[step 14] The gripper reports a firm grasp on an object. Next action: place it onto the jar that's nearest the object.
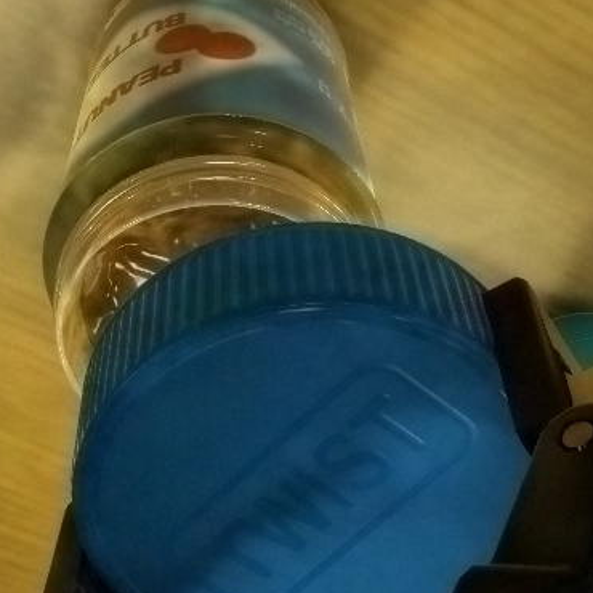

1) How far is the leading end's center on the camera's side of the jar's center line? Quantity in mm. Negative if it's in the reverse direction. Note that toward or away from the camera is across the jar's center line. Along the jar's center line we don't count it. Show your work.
Leading end at (306, 410), jar at (217, 336)
Gap along the axis ≈ 37.6 mm
Pushed straight on, it lands at (293, 274)
Its miss has a component of 58.4 px towards the camera
Scale that way ≈ 4.14 px/mm
Offset = 58.4 / 4.14 = 14.1 mm
Answer: +14.1
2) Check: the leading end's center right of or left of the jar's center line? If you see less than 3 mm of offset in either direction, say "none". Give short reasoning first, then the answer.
Leading end at (306, 410), jar at (217, 336)
Gap along the axis ≈ 37.6 mm
Pushed straight on, it lands at (293, 274)
Its miss has a component of 78.3 px right
Scale that way ≈ 5.12 px/mm
Offset = 78.3 / 5.12 = 15.3 mm
Answer: Right
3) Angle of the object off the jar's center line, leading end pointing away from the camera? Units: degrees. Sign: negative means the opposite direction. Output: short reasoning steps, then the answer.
Leading end at (306, 410)
10 mm back along its center line: (311, 454)
If it were straight, that would be at (310, 455)
The difference has a component of 0.9 px towards the camera
At about 4.83 px/mm, that's 0.9 / 4.83 = 0.2 mm
Its back end leans asin(0.2 / 10) = 1° that way, so its leading end points away from the camera
Answer: +1
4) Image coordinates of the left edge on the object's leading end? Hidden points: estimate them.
(82, 423)
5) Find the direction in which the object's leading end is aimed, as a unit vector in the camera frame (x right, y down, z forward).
[-0.06, -0.44, 0.90]
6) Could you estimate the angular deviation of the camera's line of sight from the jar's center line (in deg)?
39
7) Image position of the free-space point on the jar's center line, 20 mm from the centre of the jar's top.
(217, 406)
